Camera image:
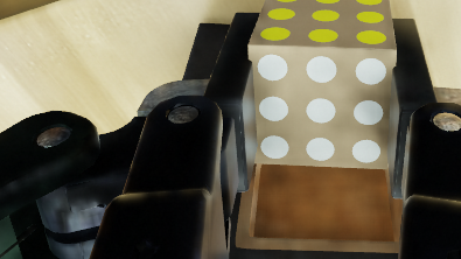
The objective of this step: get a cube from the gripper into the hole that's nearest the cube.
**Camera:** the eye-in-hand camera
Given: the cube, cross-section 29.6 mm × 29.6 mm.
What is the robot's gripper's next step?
Swing the cube's back end 4 degrees to the right and 10 degrees nearer to the camera, pivoting on its leading end. Twist it 4 degrees anticlockwise, as seen from its back end. Move the cube 0.0025 m to the right and 0.0083 m nearer to the camera. Then slide it straight in.
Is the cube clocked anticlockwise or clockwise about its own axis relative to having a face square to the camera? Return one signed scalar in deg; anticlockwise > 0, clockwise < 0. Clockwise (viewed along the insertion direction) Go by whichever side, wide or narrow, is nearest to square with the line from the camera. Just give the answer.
-2
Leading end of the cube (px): [323, 127]
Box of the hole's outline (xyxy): [248, 116, 412, 242]
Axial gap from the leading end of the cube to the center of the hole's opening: 0.0062 m
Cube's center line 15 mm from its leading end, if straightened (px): [328, 80]
